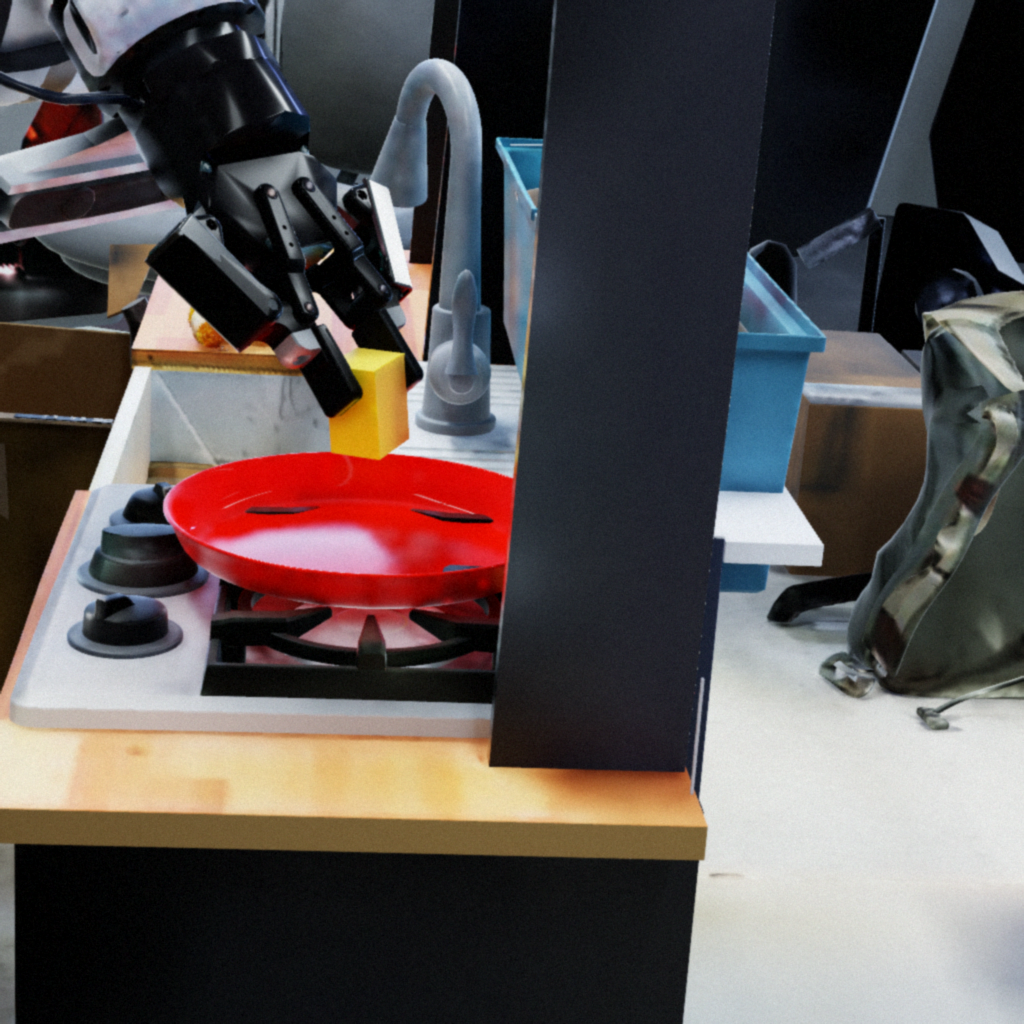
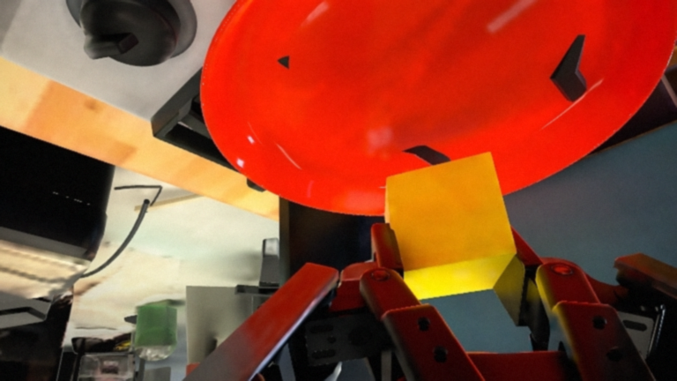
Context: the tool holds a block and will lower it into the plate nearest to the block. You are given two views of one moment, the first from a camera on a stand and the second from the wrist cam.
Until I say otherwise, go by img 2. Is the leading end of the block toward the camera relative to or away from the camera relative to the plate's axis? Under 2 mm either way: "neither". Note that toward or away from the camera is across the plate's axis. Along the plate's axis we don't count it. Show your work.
Img 2: leading end at (432, 186), plate at (424, 122)
Img 1: leading end at (370, 446), plate at (366, 508)
Let g be the gap along the axis, d the offset away from img 2's camera, and s the offset to the right in img 2
s ≈ -1.4 mm
In img 2 it looks 25.2 mm out along the axis: 0.81 g + 0.59 d = 25.2
In img 1 it looks 0.7 mm across the axis (right is positive): 0.89 d + 0.46 s = 0.7
Solving: g = 30.0 mm, d = 1.5 mm
So: neither
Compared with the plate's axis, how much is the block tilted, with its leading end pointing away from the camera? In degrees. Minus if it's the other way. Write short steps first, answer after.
If it were straight, the block would be seen about 62° from end-on
It's seen about 56° from end-on
Its tail end leans 62 - 56 = 6° toward the camera, so its leading end points away from the camera
So: 6
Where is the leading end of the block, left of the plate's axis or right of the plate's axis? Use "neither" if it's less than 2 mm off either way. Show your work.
Leading end at (432, 186), plate at (424, 122)
Gap along the axis ≈ 30.1 mm
Pushed straight in, it lands at (421, 125)
Its miss has a component of 3.4 px left
Scale that way ≈ 2.39 px/mm
Offset = 3.4 / 2.39 = 1.4 mm
So: neither
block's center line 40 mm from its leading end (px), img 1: (365, 359)
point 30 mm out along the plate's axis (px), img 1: (369, 444)
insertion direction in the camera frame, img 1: [-0.06, 0.95, 0.30]
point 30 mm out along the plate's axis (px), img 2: (435, 183)
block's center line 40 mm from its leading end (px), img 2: (447, 281)
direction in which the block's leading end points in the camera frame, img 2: [-0.01, -0.82, 0.57]
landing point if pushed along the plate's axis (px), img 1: (367, 509)
